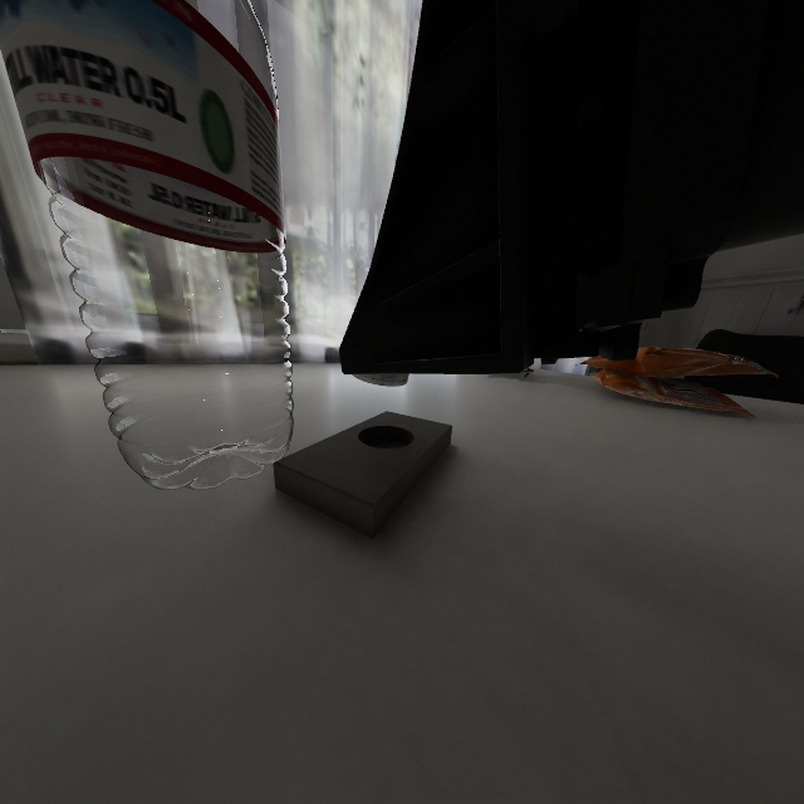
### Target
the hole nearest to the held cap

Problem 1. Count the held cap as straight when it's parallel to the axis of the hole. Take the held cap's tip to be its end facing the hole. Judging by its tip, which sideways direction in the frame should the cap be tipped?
Right

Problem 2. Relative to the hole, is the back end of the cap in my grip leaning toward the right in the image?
Yes

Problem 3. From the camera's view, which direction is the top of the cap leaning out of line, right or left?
Right

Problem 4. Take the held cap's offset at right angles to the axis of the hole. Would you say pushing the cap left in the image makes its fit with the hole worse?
Yes

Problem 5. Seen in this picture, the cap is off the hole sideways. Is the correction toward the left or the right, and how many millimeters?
Toward the right, 4.6 mm

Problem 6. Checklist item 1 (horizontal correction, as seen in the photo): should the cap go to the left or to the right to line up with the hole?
Right

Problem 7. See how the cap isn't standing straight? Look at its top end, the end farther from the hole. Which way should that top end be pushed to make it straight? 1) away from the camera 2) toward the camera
1
